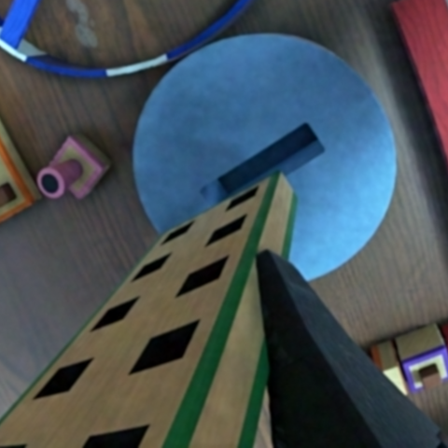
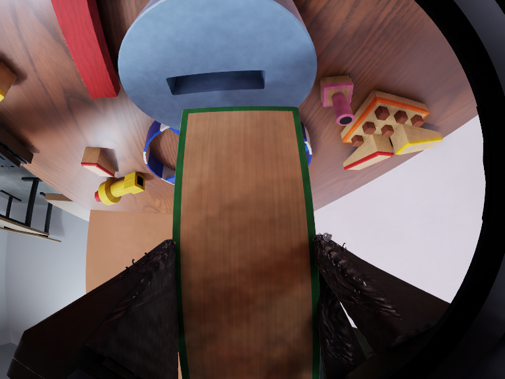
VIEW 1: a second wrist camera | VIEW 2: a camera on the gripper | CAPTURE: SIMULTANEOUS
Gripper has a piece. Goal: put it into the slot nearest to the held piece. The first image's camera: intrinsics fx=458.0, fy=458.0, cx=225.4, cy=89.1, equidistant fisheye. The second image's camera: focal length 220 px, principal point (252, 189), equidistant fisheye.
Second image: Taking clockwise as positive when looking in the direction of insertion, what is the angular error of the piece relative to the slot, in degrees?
2°
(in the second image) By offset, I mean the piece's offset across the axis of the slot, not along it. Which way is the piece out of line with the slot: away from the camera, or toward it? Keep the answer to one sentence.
It is out of line toward the camera.
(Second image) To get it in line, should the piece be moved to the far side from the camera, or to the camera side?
To the far side from the camera, 5.1 mm.
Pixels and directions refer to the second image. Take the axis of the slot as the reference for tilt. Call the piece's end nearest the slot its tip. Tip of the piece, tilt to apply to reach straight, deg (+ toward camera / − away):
-2°
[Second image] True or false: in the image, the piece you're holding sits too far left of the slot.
False
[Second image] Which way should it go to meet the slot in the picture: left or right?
Left
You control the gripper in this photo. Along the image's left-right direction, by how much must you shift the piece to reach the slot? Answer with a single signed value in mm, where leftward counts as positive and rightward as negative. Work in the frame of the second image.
+15.7 mm
